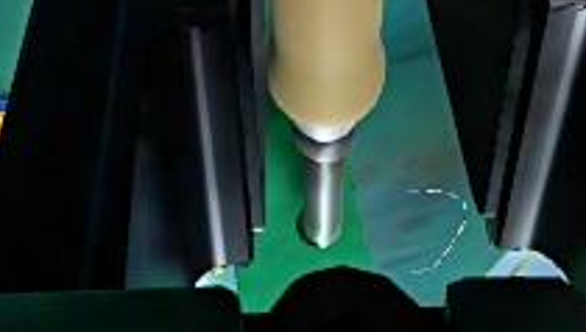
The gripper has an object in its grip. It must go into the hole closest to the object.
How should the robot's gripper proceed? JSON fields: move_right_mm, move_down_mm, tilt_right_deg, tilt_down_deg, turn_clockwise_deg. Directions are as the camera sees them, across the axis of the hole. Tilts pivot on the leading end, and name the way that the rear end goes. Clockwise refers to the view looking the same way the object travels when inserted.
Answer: {"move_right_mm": -1.6, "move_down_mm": -4.6, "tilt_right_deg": 0, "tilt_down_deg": 4, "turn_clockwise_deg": 0}

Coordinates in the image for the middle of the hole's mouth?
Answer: (314, 224)

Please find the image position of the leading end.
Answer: (323, 244)

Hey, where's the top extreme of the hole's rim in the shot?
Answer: (314, 203)

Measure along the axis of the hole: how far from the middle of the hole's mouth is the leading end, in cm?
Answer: 0.19 cm

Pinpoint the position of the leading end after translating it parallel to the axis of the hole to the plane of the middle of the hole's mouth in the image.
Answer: (323, 247)

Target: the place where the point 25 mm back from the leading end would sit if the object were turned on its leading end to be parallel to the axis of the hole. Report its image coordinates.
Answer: (323, 210)
